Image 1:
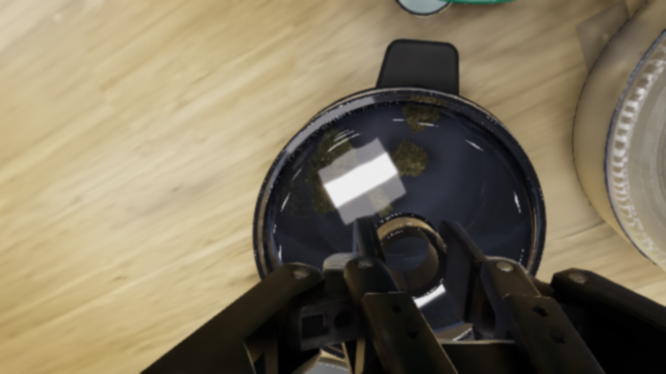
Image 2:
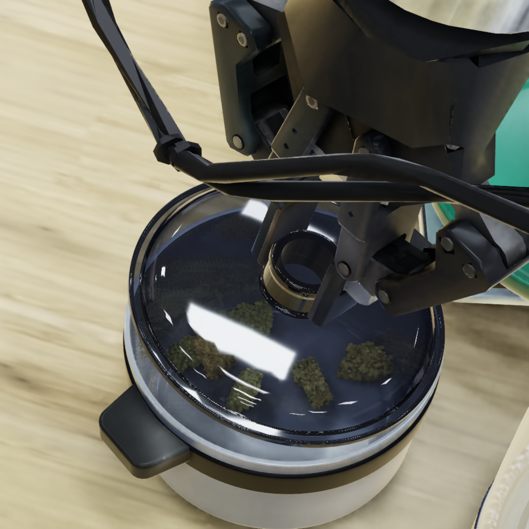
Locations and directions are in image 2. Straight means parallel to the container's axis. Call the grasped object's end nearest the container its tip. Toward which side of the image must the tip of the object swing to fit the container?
Right
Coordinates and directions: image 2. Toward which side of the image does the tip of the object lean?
Left
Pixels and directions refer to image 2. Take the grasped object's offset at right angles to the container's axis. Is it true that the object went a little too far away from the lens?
Yes
